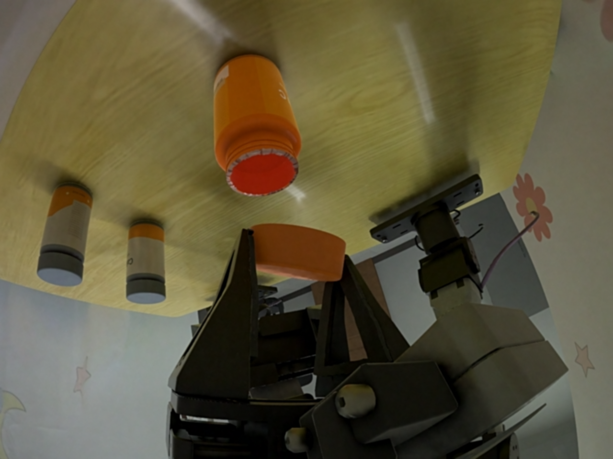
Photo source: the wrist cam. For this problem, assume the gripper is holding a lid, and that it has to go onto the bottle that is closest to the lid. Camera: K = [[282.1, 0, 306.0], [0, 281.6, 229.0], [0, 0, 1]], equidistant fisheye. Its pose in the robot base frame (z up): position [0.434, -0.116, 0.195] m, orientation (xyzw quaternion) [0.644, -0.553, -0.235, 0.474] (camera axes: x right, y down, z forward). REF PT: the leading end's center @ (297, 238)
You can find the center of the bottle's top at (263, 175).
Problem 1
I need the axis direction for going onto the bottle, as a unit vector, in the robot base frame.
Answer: [0.00, 0.00, -1.00]
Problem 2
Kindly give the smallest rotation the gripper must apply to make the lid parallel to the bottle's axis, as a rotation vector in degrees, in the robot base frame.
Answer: [17, 17, 0]
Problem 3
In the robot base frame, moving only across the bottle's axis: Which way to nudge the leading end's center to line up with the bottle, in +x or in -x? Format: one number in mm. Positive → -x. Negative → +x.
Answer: -6.6
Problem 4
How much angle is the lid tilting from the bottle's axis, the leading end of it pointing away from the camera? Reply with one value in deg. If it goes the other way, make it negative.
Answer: -12
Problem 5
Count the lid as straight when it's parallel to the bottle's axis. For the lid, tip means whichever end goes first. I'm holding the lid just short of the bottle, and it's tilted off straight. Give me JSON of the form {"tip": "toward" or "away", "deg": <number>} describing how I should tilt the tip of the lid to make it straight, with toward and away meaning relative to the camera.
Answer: {"tip": "away", "deg": 12}
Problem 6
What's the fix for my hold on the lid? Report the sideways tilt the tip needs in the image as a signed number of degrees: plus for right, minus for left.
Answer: -21°
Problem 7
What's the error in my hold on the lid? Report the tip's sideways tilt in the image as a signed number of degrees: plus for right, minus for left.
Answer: 21°
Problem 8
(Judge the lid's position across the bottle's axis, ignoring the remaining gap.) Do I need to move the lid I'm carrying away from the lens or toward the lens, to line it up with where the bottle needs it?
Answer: I need to move it toward the lens.
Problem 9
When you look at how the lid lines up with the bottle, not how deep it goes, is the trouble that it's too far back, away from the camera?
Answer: Yes
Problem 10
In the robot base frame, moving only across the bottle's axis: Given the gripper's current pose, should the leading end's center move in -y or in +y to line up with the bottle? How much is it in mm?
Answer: +y, 13.6 mm
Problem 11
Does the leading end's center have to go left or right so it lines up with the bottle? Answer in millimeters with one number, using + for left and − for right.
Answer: 10.8
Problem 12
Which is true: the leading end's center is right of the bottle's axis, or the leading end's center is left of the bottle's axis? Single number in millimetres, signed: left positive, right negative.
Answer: -10.8
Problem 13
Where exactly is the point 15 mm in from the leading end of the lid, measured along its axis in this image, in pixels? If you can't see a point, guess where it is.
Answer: (293, 266)
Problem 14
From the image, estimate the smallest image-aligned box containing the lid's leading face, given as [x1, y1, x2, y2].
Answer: [249, 222, 346, 249]
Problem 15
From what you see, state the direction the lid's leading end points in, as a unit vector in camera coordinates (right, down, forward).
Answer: [0.15, -0.96, 0.26]
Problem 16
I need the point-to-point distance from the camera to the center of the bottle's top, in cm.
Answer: 15.6 cm
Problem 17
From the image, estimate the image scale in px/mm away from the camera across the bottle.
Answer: 1.1
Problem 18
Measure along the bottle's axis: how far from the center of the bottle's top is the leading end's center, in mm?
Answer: 36.3 mm
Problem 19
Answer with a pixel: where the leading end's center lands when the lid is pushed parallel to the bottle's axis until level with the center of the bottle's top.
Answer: (284, 182)
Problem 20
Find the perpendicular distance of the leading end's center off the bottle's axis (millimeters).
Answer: 15.1 mm
